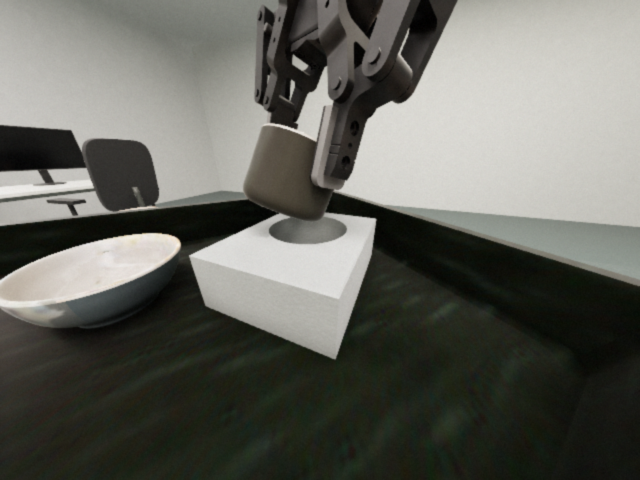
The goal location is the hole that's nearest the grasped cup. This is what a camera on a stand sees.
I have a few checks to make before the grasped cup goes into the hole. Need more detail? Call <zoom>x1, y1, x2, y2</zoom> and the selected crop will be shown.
<zoom>150, 60, 420, 330</zoom>
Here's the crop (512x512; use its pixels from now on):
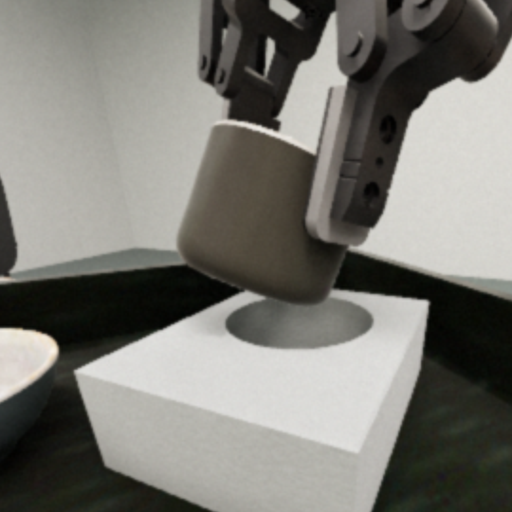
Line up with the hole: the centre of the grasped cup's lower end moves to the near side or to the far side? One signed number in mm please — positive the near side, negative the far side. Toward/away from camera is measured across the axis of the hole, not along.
-1.7
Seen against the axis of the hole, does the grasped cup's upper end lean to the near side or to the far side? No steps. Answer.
Far side
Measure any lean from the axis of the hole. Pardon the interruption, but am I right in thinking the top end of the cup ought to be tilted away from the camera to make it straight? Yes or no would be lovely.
No
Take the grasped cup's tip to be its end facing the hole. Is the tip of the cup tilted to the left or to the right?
The tip is tilted to the left.
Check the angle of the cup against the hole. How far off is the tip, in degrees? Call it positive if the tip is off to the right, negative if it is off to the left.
-23°
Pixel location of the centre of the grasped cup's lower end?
(250, 285)
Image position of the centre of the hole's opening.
(300, 317)
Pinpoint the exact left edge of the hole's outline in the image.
(225, 320)
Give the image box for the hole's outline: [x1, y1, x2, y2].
[225, 295, 373, 349]
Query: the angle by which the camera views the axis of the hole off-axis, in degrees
69°
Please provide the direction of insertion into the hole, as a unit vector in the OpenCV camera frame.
[0.00, 0.91, 0.42]
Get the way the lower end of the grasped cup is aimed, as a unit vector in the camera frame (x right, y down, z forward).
[-0.36, 0.92, 0.17]
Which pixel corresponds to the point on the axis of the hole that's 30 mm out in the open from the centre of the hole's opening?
(298, 239)
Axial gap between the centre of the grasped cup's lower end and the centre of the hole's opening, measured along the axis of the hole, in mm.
14.3 mm
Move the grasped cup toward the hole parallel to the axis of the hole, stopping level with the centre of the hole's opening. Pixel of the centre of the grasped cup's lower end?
(253, 321)
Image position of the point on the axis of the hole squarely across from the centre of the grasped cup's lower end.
(299, 282)
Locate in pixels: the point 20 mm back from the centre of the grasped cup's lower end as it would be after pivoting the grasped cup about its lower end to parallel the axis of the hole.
(246, 228)
